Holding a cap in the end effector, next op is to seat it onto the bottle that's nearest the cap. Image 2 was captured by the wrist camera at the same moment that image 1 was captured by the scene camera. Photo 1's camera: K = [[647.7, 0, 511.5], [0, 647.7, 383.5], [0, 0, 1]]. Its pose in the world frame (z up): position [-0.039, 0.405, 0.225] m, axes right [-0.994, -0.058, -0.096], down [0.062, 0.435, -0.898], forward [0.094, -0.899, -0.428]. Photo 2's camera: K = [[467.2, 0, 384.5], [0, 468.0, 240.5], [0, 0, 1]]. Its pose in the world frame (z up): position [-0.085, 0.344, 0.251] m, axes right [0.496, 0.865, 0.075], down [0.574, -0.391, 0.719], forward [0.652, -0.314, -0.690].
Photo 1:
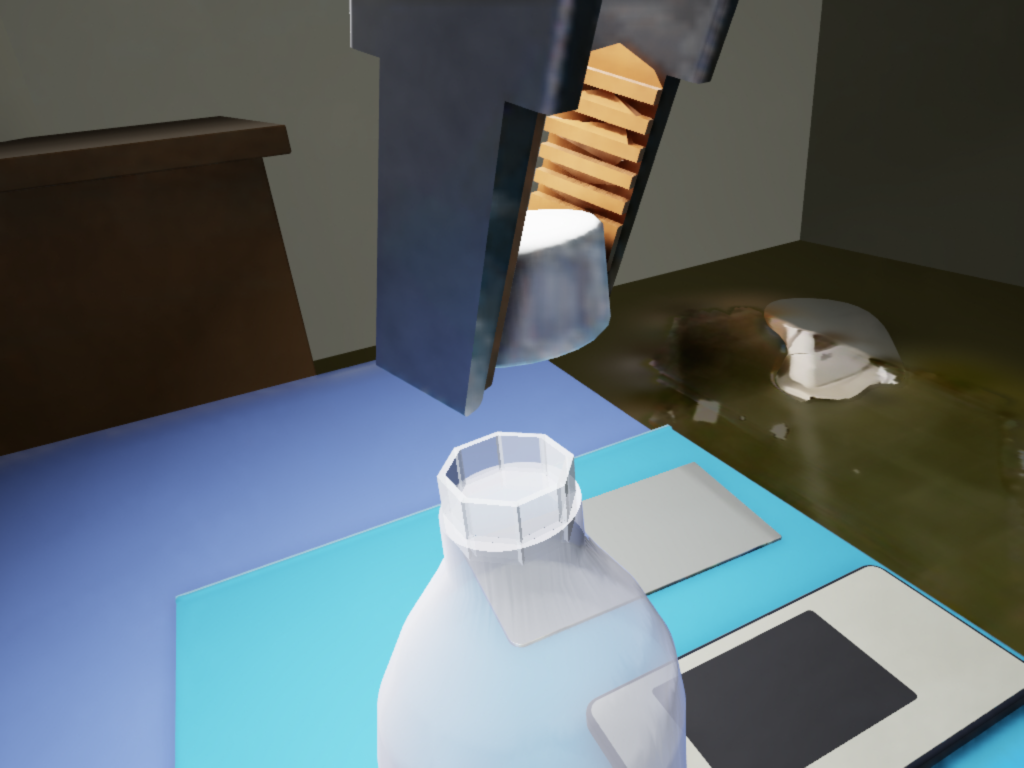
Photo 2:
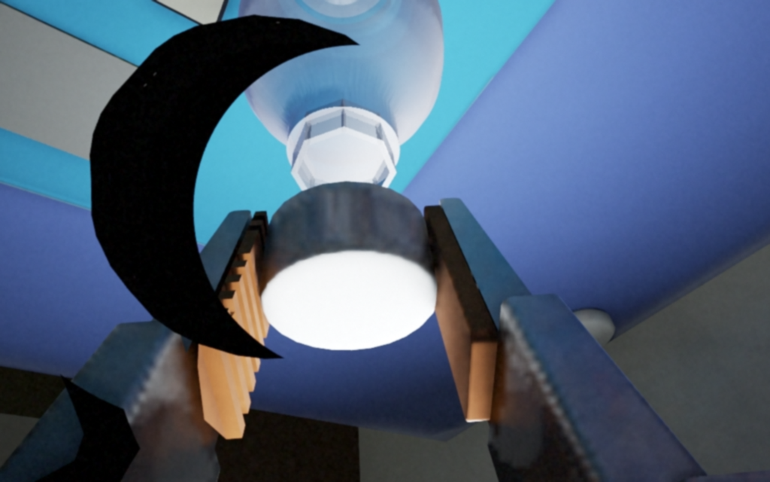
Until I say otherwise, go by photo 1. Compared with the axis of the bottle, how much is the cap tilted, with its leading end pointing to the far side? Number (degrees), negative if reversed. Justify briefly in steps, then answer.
Leading end at (514, 332)
10 mm back along its center line: (505, 269)
If it were straight, that would be at (508, 269)
The difference has a component of 0.5 px to the far side
At about 1.8 px/mm, that's 0.5 / 1.8 = 0.3 mm
Its back end leans asin(0.3 / 10) = 2° that way, so its leading end points to the near side
So: -2
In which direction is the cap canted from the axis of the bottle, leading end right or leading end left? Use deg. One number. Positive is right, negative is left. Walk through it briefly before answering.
Leading end at (514, 332)
10 mm back along its center line: (505, 269)
If it were straight, that would be at (508, 269)
The difference has a component of 2.7 px left
At about 6.69 px/mm, that's 2.7 / 6.69 = 0.4 mm
Its back end leans asin(0.4 / 10) = 2° that way, so its leading end points right
So: +2
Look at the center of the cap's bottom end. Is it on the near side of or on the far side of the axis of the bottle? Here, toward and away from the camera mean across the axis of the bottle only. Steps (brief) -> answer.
Photo 1: leading end at (514, 332), bottle at (505, 465)
Photo 2: leading end at (348, 237), bottle at (344, 172)
Let g be the gap along the axis, d the offset away from photo 1's camera, and s the offset to the right in photo 1
s ≈ 3.8 mm
In photo 1 it looks 20.3 mm out along the axis: 0.84 g + 0.54 d - 0.01 s = 20.3
In photo 2 it looks 0.4 mm across the axis (right is positive): -0.78 d - 0.63 s = 0.4
Solving: g = 26.5 mm, d = -3.6 mm
So: Near side
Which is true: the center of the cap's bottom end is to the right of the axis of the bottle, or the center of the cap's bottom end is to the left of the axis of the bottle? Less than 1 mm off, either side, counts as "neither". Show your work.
Leading end at (514, 332), bottle at (505, 465)
Gap along the axis ≈ 26.3 mm
Pushed straight on, it lands at (528, 473)
Its miss has a component of 21.7 px right
Scale that way ≈ 5.69 px/mm
Offset = 21.7 / 5.69 = 3.8 mm
So: Right
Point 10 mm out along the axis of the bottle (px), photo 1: (500, 415)
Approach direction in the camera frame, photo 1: [0.10, 0.90, 0.43]
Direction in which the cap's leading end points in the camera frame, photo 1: [0.14, 0.90, 0.40]
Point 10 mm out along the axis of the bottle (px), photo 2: (345, 201)
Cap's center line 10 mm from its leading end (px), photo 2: (349, 279)
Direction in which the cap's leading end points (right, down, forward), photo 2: [-0.08, -0.75, 0.65]
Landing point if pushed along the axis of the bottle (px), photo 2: (345, 154)
